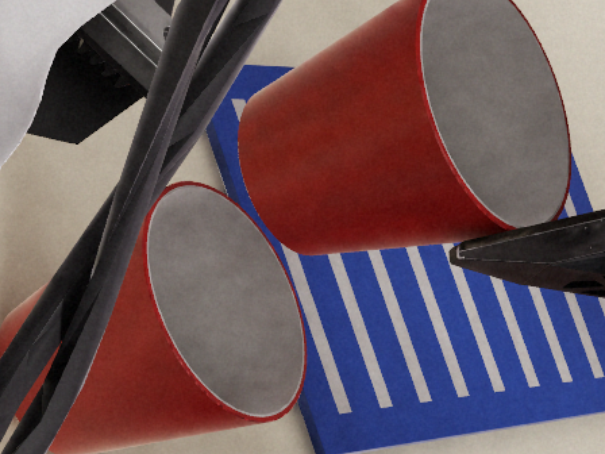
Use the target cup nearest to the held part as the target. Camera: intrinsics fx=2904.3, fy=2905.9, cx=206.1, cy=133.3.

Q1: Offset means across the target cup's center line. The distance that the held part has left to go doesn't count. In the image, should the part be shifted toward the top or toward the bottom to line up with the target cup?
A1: Toward the bottom
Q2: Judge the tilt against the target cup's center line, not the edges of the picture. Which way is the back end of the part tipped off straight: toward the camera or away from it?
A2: The back end is tipped toward the camera.
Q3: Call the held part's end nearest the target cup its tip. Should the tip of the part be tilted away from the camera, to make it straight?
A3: No
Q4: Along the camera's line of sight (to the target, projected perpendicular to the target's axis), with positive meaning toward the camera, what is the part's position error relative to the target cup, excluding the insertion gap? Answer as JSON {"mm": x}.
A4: {"mm": 5}
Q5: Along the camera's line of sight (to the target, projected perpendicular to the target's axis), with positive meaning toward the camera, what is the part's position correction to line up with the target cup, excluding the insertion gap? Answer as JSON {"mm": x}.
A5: {"mm": -5}
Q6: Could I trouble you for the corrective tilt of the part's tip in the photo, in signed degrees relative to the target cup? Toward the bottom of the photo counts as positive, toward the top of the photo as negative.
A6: +5.6°
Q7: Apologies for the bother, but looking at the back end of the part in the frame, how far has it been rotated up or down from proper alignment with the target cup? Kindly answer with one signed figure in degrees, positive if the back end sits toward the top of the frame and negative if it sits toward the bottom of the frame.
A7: -5.6°
